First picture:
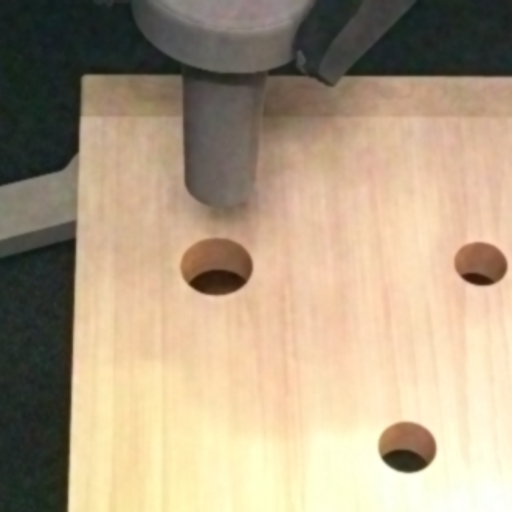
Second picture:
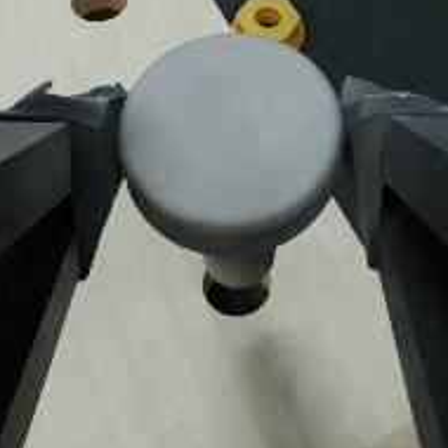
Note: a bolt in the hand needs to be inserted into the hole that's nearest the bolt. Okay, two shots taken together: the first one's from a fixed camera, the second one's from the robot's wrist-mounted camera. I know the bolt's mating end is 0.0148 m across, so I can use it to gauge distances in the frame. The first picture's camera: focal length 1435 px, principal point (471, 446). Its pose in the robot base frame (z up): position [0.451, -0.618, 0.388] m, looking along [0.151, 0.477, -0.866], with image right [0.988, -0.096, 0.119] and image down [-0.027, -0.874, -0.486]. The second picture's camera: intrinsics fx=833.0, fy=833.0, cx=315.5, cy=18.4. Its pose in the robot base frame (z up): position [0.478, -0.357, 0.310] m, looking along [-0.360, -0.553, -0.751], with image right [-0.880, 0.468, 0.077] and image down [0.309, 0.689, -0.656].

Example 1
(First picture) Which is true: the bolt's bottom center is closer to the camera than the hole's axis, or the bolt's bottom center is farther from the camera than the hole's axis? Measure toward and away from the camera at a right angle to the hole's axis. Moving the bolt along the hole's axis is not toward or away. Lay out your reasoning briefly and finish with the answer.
The first picture: bottom at (219, 182), hole at (216, 266)
The second picture: bottom at (239, 253), hole at (237, 282)
Let g be the gap along the axis, d the offset away from the first picture's camera, and s the offset to the right in the first picture
s ≈ 1.6 mm
In the first picture it looks 17.1 mm out along the axis: 0.59 g + 0.81 d = 17.1
In the second picture it looks 5.6 mm out along the axis: 0.4 g - 0.82 d - 0.42 s = 5.6
Solving: g = 23.6 mm, d = 3.9 mm
=> Farther

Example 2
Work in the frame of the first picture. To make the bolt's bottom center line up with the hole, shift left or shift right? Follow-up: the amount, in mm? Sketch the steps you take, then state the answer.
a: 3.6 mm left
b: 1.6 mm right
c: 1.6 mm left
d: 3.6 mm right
Bottom at (219, 182), hole at (216, 266)
Gap along the axis ≈ 23.7 mm
Pushed straight in, it lands at (223, 251)
Its miss has a component of 7.4 px right
Scale that way ≈ 4.6 px/mm
Offset = 7.4 / 4.6 = 1.6 mm
=> c

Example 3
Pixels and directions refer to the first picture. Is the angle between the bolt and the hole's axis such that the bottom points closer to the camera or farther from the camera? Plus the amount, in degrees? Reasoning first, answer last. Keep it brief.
Bottom at (219, 182)
30 mm back along its center line: (224, 72)
If it were straight, that would be at (214, 80)
The difference has a component of 8.5 px farther from the camera
At about 3.97 px/mm, that's 8.5 / 3.97 = 2.1 mm
Its upper end leans asin(2.1 / 30) = 4° that way, so its bottom points closer to the camera
=> 4° closer

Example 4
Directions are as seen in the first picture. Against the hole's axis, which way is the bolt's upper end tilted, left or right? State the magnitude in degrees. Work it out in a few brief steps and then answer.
Bottom at (219, 182)
30 mm back along its center line: (224, 72)
If it were straight, that would be at (214, 80)
The difference has a component of 10.5 px right
At about 5.36 px/mm, that's 10.5 / 5.36 = 2.0 mm
Its upper end leans asin(2.0 / 30) = 4° that way, so its bottom points left
=> 4° right
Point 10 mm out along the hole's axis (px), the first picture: (215, 238)
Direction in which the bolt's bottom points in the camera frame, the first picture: [-0.17, 0.55, 0.82]
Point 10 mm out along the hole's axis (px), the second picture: (237, 263)
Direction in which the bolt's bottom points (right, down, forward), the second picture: [-0.05, 0.58, 0.81]
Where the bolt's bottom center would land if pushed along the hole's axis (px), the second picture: (238, 300)
